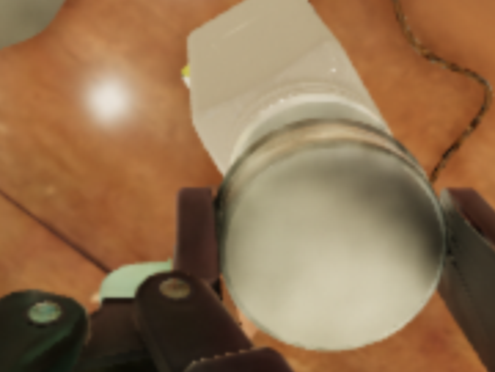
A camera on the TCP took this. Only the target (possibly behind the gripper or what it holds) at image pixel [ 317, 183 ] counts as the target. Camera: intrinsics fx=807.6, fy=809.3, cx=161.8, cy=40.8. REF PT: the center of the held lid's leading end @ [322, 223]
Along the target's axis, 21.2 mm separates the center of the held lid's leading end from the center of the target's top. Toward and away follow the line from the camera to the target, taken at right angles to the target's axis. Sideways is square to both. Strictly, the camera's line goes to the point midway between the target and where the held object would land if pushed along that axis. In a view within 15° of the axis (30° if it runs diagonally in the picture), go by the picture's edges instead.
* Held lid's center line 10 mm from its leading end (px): [332, 247]
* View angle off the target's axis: 27 deg
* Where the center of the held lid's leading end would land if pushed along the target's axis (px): [304, 178]
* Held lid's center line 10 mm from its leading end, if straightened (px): [332, 249]
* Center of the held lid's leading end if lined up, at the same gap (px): [336, 229]
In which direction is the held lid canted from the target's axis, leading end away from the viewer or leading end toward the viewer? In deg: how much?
Away, 2 deg
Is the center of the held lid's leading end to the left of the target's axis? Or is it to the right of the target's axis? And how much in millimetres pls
Left, 2.2 mm
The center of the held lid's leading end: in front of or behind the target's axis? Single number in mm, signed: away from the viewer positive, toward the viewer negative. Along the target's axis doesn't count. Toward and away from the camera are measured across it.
-2.2
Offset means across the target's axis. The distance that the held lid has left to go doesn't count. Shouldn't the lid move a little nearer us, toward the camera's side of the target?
No
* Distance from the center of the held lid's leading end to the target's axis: 3.1 mm
